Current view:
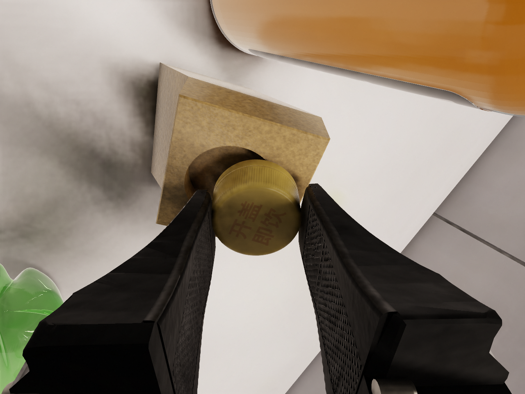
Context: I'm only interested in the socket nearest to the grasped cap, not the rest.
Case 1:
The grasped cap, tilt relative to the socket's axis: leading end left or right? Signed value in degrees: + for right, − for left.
-0.7

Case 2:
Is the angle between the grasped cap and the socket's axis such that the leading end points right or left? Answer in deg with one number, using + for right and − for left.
-0.7

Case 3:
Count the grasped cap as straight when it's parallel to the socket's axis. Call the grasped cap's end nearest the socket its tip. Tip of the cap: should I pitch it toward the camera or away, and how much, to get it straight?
Toward, 2.1°

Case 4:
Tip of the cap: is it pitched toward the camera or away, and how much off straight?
Away, 2.1°
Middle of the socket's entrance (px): (231, 187)
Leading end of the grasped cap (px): (255, 196)
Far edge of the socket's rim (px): (230, 223)
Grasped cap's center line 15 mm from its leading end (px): (256, 221)
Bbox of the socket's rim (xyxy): [184, 145, 276, 223]
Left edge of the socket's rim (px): (184, 185)
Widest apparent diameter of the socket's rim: 93 px
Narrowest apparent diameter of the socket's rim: 77 px
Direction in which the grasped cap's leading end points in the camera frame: [-0.03, -0.55, 0.84]
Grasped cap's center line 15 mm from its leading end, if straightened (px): (255, 222)
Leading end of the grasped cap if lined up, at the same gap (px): (230, 193)
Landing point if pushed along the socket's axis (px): (255, 191)
